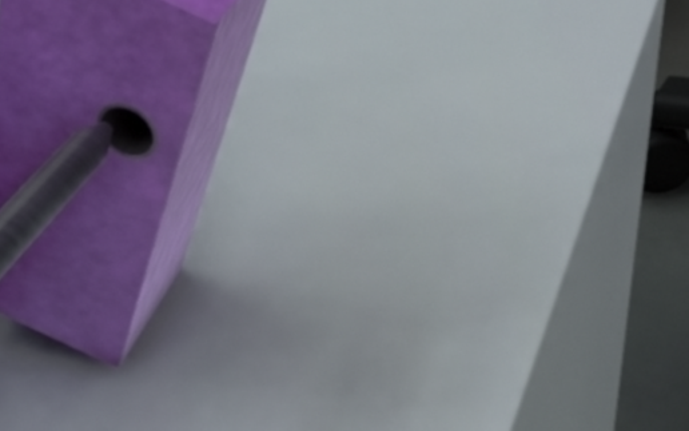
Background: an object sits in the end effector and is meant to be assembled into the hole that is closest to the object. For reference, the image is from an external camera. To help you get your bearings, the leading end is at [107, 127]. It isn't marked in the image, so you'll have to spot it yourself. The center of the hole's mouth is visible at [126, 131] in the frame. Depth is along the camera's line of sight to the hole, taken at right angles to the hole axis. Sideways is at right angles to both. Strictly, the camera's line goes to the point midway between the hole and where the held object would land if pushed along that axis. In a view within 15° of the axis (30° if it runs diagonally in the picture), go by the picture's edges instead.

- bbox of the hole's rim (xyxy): [100, 107, 153, 155]
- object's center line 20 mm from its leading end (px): [28, 212]
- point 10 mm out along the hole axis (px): [92, 174]
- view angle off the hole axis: 44°
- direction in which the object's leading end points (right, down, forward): [0.29, -0.57, 0.77]
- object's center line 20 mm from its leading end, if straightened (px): [30, 220]
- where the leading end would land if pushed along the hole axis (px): [119, 111]
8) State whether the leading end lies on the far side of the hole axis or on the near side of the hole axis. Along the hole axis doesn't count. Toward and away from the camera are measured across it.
near side
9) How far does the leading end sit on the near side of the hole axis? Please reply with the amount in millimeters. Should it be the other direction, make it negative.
2
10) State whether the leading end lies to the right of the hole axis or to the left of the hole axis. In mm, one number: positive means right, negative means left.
-2
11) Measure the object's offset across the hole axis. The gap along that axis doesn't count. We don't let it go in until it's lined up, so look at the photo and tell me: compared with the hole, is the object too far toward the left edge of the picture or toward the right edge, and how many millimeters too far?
Toward the left edge, 2 mm
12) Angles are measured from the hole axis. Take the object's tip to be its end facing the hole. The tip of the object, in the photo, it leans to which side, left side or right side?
right
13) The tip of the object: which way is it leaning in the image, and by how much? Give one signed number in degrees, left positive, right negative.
-2°
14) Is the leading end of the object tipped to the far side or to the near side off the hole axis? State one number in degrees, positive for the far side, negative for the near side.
3
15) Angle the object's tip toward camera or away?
toward
